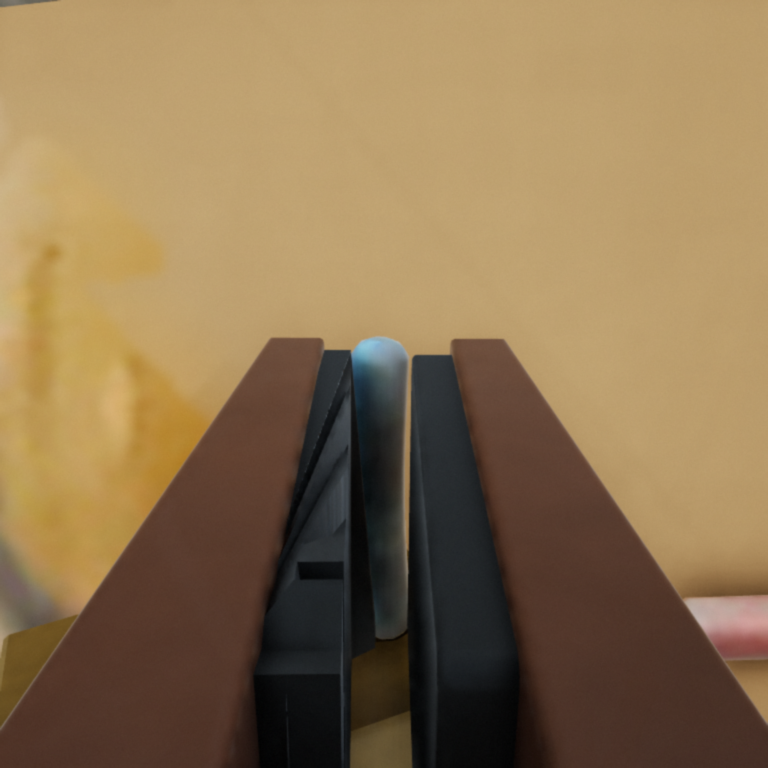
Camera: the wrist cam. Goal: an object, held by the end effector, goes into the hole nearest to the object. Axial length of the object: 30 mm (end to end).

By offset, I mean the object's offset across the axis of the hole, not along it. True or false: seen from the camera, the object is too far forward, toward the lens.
True
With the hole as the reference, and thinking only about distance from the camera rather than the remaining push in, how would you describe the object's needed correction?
Further from the camera
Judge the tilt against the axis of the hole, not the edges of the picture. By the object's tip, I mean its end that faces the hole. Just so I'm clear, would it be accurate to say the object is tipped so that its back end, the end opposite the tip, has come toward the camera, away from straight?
Yes
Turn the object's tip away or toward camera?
toward
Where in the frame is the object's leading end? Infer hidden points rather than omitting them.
[386, 629]
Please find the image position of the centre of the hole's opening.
[387, 621]
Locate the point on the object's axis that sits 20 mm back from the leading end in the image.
[382, 450]
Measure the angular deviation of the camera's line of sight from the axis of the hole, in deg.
49
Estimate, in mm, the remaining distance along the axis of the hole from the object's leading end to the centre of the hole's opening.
1.5 mm
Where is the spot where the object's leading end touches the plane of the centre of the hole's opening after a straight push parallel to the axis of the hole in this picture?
[388, 641]
